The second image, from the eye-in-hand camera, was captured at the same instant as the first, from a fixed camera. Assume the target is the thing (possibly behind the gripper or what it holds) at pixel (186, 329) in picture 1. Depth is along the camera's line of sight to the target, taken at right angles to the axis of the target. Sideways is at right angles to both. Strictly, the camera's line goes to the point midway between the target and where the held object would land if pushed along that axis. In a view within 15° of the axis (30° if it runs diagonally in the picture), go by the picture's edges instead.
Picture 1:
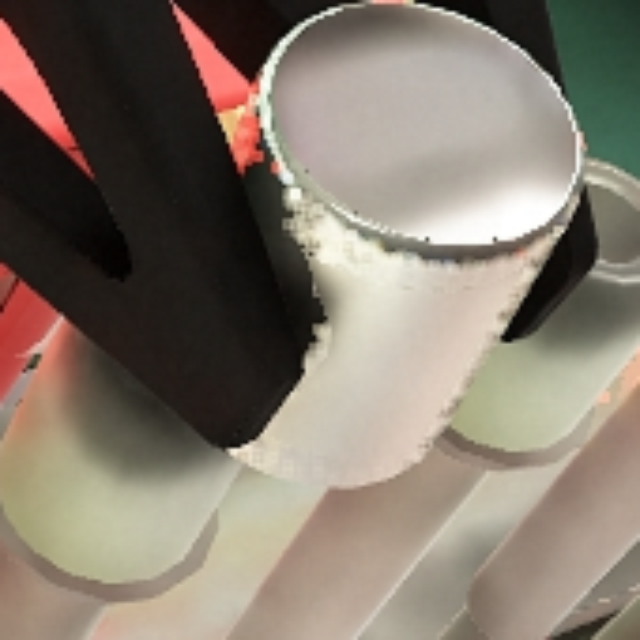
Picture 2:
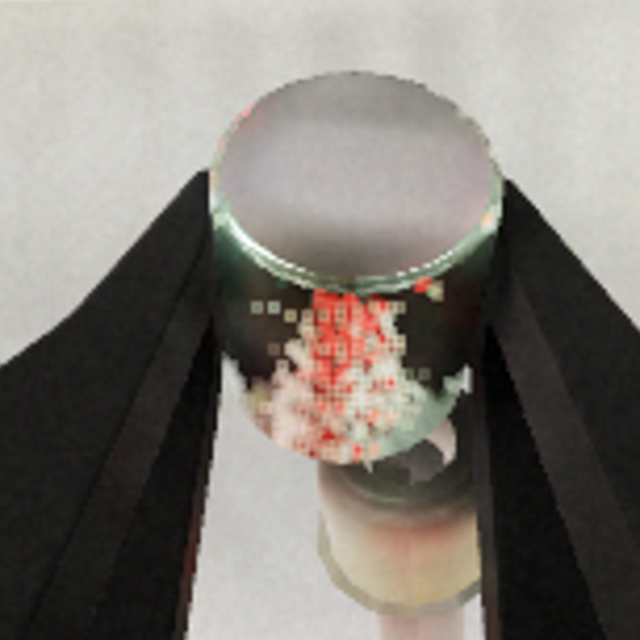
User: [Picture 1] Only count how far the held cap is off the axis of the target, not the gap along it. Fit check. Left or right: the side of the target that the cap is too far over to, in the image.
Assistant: Right
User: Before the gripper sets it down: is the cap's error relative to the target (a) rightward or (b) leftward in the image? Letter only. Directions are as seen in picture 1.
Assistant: a
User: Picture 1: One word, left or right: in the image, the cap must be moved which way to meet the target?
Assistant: left
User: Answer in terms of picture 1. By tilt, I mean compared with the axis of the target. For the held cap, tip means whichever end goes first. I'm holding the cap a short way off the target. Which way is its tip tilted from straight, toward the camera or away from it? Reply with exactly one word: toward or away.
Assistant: away
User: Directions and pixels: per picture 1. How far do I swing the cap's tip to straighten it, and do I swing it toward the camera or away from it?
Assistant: 5°, toward the camera
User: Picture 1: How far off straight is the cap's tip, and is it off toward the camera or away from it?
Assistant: 5°, away from the camera
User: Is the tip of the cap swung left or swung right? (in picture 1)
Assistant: It's swung right.
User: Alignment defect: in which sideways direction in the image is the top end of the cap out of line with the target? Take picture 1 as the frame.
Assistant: Left
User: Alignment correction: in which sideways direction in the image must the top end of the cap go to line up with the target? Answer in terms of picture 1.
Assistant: Right
